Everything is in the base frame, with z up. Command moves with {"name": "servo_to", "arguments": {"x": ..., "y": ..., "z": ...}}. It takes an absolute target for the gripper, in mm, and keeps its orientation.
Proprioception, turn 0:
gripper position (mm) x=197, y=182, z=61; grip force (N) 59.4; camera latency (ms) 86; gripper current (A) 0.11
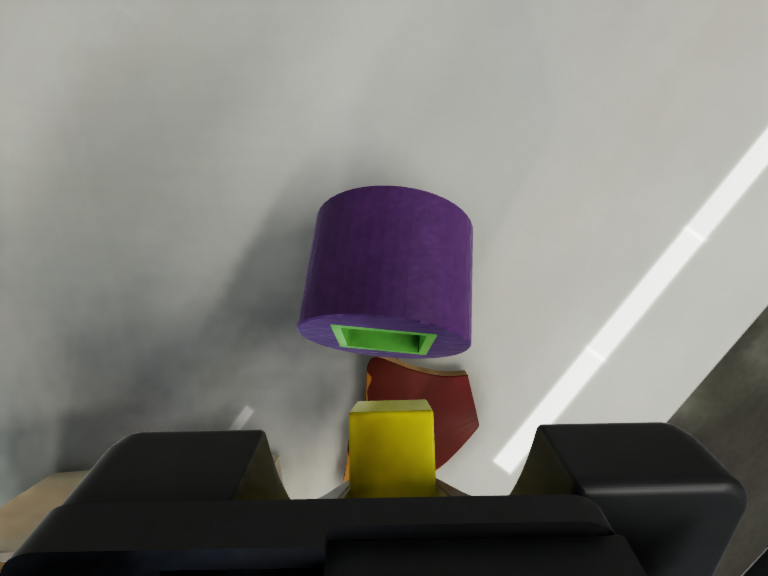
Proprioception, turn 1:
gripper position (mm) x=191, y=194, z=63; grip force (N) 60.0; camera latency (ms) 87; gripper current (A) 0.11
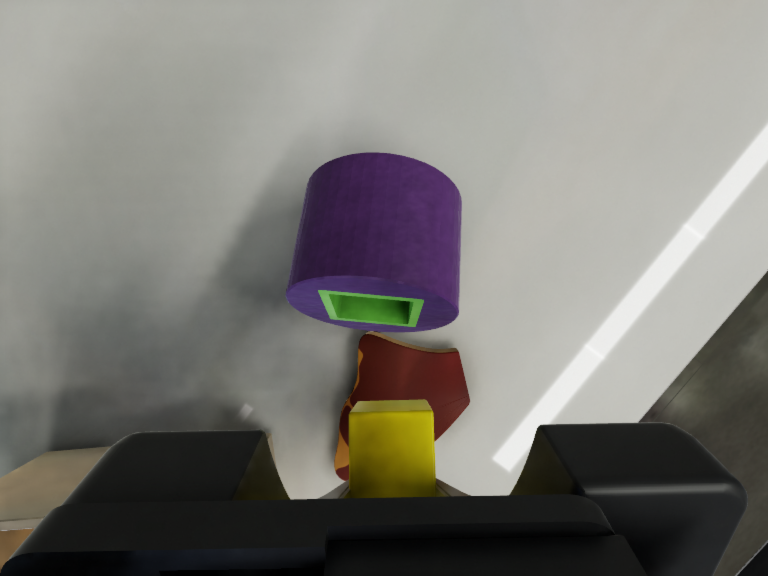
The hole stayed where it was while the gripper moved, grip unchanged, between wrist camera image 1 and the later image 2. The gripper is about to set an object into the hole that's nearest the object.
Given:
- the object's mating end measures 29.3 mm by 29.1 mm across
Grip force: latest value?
60.0 N
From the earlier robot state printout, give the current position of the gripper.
x=191, y=194, z=63
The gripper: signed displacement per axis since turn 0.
x=-6, y=12, z=2
